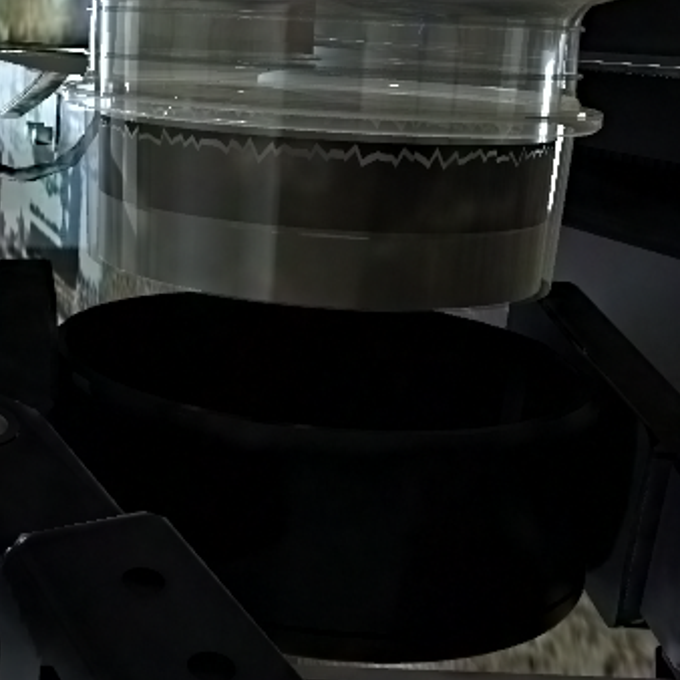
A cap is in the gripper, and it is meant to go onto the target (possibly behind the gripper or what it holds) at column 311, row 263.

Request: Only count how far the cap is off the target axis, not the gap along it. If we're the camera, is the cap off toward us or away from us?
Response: toward us

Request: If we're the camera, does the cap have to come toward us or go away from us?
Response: away from us

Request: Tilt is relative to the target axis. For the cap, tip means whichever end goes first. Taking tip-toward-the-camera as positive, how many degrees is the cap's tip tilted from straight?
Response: 2 degrees
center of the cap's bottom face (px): [314, 349]
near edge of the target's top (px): [308, 307]
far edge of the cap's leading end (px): [316, 293]
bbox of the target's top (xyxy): [87, 227, 549, 312]
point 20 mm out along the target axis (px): [300, 444]
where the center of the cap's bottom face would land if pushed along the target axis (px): [318, 276]
